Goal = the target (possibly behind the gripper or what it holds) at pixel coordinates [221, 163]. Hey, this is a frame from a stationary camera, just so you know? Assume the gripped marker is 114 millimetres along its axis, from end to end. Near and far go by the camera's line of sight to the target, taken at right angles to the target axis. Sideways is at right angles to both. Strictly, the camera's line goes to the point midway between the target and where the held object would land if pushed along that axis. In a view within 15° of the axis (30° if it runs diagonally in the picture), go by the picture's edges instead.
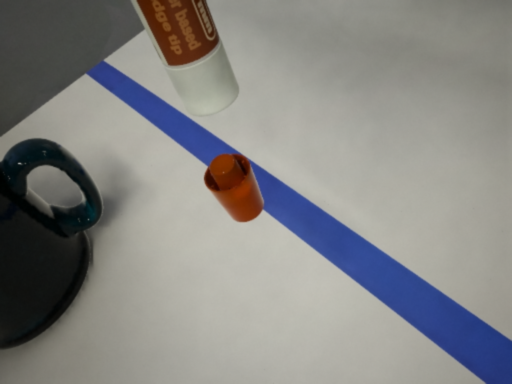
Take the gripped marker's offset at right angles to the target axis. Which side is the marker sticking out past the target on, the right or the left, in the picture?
right
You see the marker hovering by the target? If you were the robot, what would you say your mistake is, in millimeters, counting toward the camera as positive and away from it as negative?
+3.8 mm
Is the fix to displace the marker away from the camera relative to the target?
Yes
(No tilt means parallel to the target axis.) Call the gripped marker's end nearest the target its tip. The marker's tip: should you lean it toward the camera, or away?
away
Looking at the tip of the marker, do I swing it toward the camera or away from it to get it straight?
Away
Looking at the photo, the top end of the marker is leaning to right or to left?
right
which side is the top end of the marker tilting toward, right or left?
right
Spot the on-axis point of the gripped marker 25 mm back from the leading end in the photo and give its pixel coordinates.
(178, 21)
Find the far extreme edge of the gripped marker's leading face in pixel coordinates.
(204, 84)
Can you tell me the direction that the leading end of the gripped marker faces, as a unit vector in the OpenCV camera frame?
[0.28, 0.65, 0.71]
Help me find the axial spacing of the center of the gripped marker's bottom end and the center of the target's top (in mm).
29.5 mm
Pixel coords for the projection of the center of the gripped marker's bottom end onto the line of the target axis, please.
(187, 102)
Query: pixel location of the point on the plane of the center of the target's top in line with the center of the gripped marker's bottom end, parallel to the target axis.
(243, 160)
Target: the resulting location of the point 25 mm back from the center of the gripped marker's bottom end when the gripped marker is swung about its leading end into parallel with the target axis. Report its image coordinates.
(176, 25)
